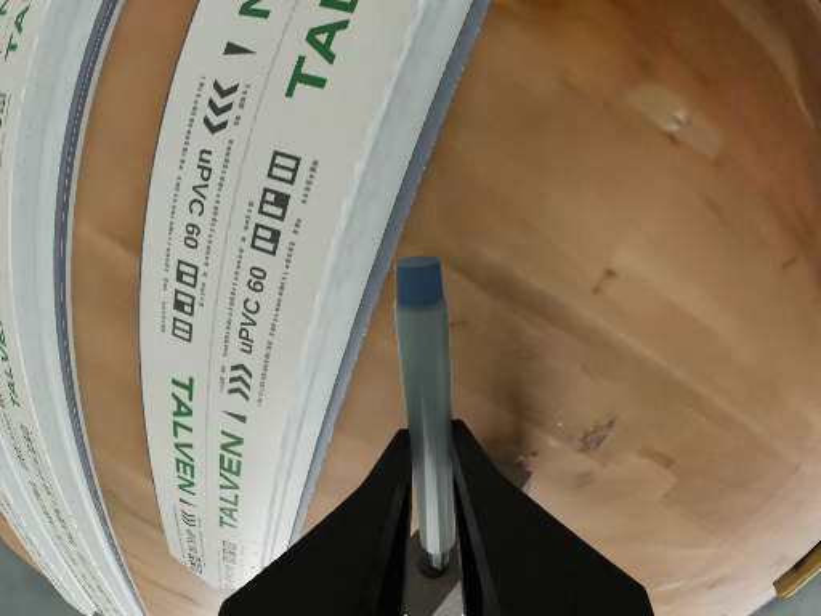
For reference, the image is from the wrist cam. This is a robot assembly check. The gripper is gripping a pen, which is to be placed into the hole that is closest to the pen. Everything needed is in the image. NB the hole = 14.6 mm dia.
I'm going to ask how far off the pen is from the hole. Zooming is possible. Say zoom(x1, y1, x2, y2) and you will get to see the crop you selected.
zoom(350, 446, 520, 616)
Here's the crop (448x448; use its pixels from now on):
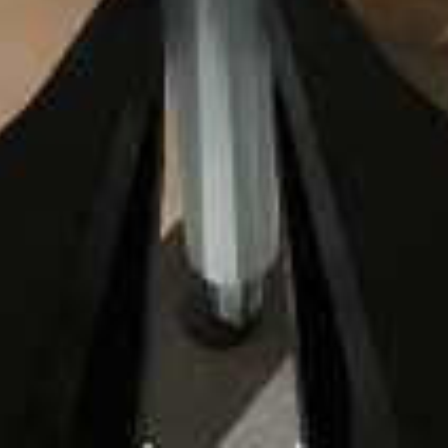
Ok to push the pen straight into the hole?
Not yet. Shift the pen 2.4 mm to the left and 4.7 mm further from the camera. Then push it straight in.
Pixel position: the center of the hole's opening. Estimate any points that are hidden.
(221, 314)
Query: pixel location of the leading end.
(237, 323)
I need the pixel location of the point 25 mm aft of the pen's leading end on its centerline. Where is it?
(232, 244)
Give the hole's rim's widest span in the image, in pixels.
88
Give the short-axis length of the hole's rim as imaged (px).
71
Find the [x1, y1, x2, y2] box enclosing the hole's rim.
[178, 278, 265, 350]
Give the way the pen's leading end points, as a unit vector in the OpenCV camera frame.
[0.08, 0.93, 0.37]
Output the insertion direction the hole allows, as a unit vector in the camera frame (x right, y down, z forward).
[0.08, 0.92, 0.39]
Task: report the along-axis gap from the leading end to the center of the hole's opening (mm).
4.7
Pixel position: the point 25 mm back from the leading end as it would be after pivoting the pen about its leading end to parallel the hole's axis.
(233, 248)
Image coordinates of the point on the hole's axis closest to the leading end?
(220, 301)
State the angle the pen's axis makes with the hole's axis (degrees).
1
